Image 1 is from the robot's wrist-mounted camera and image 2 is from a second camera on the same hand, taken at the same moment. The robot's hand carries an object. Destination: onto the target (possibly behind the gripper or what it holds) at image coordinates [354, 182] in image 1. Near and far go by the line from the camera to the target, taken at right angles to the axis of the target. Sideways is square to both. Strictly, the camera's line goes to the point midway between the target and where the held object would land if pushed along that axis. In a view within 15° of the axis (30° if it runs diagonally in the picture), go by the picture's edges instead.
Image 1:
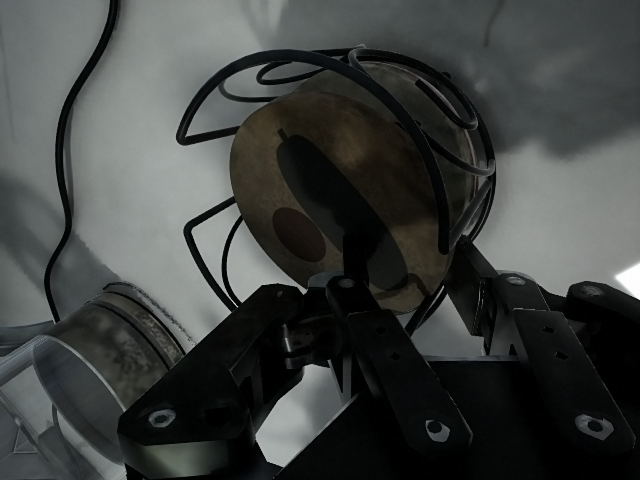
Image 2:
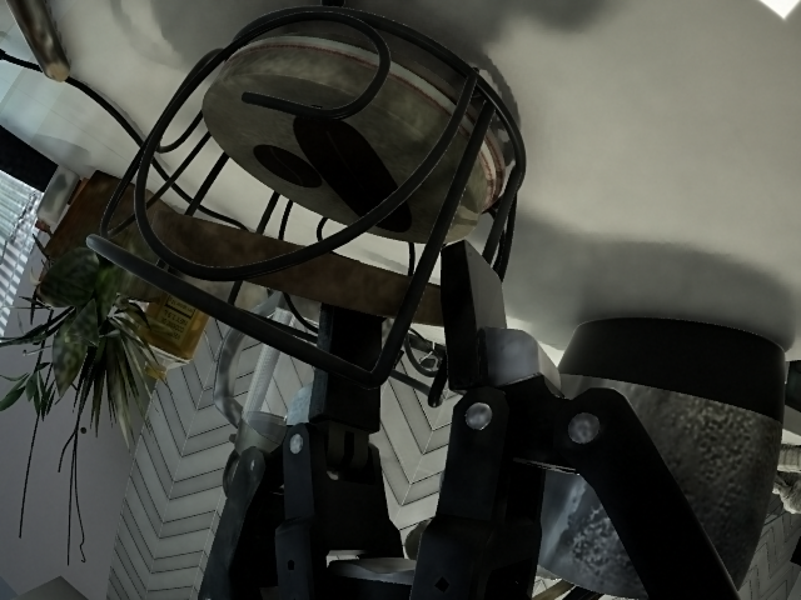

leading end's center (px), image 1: [337, 209]
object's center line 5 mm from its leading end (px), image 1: [330, 216]
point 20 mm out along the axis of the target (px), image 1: [334, 196]
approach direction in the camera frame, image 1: [0.50, -0.41, 0.76]
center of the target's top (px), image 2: [332, 176]
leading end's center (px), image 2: [313, 250]
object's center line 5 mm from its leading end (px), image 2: [309, 266]
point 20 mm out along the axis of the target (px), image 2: [306, 229]
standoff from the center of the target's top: 25.6 mm
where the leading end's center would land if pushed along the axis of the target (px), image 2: [346, 180]
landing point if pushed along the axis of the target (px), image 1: [363, 189]

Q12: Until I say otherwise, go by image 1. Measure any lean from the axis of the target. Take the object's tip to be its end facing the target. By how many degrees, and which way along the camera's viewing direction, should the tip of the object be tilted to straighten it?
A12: 12° away from the camera

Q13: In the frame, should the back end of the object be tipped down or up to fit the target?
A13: up

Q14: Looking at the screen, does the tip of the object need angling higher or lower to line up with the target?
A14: Lower

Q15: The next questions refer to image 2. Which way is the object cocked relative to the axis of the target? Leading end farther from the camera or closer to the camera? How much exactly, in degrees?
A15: closer, 10°
